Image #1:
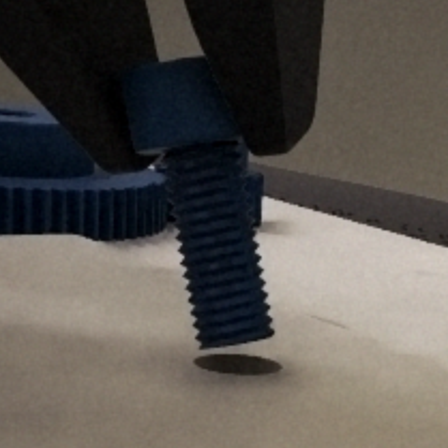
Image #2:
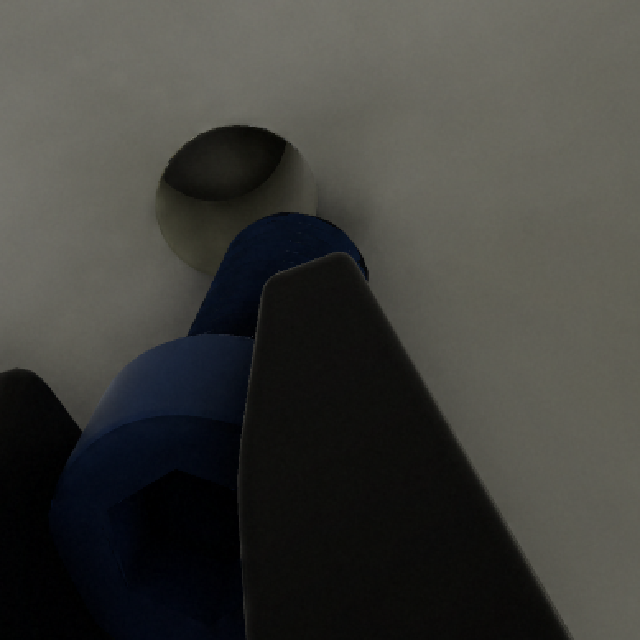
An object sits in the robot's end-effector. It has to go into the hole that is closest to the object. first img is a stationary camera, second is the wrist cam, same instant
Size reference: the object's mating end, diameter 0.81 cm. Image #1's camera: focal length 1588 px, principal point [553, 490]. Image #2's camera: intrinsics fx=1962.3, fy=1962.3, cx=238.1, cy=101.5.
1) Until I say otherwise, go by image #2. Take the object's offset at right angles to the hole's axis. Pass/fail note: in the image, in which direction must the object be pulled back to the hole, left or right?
Left
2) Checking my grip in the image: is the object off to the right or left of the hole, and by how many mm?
Right, 1.9 mm
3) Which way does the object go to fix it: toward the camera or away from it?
Toward the camera, 4.0 mm.
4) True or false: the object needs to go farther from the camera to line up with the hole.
False
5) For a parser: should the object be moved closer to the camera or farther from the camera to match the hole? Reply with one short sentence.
It should be moved closer to the camera.
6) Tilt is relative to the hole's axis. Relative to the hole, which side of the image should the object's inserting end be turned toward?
Left
